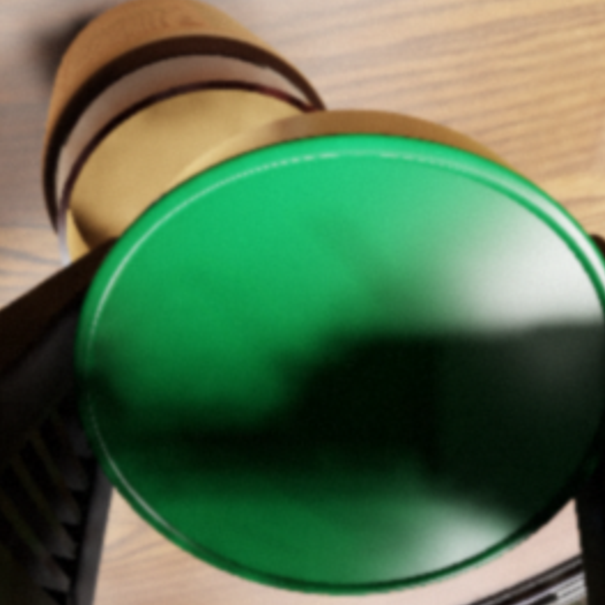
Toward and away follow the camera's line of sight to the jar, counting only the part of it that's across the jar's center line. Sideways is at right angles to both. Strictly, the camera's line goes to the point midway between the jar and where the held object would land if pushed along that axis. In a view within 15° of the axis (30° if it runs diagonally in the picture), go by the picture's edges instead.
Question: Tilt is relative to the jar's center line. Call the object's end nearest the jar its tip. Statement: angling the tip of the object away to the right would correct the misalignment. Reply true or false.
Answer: false
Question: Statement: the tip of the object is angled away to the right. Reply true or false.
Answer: true
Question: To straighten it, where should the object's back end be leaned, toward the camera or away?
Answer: It should be leaned away from the camera.
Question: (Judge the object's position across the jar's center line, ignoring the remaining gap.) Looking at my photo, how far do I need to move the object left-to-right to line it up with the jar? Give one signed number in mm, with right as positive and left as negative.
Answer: -10.2 mm
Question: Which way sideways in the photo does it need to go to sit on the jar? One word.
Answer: left
